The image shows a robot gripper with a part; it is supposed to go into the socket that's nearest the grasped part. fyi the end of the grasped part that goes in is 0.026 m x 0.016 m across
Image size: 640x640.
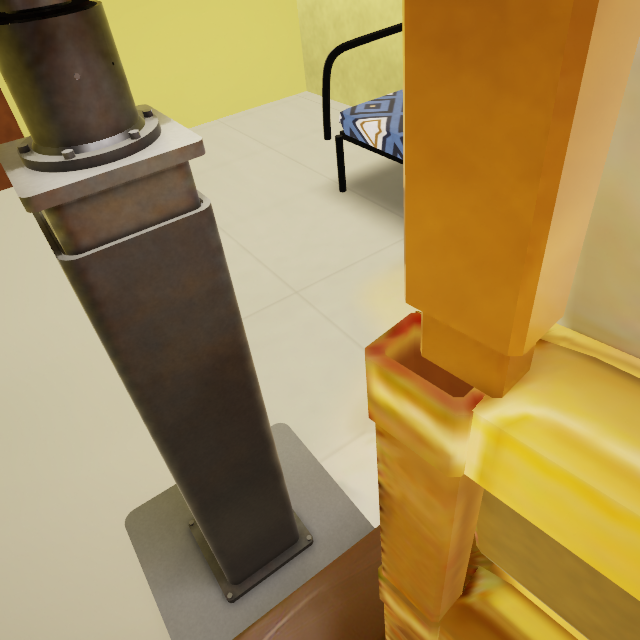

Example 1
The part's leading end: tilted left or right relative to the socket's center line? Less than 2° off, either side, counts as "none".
none
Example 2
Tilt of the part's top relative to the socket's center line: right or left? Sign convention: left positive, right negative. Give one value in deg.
+0.8
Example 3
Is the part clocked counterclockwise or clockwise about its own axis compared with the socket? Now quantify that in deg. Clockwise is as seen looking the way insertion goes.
clockwise, 0.3°
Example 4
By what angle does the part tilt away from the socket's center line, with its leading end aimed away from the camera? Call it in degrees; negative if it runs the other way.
+0.7
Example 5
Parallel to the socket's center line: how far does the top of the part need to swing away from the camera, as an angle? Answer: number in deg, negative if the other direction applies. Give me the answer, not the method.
+0.7
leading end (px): [473, 359]
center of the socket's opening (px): [437, 358]
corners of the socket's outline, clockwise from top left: [380, 352], [418, 322], [498, 365], [459, 402]
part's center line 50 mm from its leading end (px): [493, 192]
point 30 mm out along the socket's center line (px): [444, 270]
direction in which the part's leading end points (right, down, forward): [0.12, 0.75, 0.66]
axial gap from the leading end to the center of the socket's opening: 1.0 mm
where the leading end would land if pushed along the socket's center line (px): [472, 362]
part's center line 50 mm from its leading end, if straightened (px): [497, 191]
